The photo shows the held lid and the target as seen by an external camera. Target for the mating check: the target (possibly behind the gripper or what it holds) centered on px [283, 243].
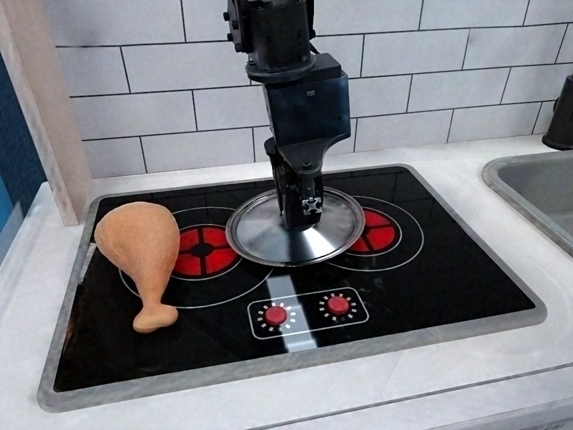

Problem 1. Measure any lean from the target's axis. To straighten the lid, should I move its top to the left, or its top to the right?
Top to the right
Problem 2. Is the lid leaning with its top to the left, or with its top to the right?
Top to the left
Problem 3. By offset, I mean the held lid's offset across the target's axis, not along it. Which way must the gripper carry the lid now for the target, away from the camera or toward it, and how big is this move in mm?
Toward the camera, 15 mm.
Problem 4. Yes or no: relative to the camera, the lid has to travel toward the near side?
Yes
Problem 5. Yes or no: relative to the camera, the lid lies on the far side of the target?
Yes
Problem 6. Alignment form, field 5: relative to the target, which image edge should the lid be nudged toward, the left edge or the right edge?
Left edge
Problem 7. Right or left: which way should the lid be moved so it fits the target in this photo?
left
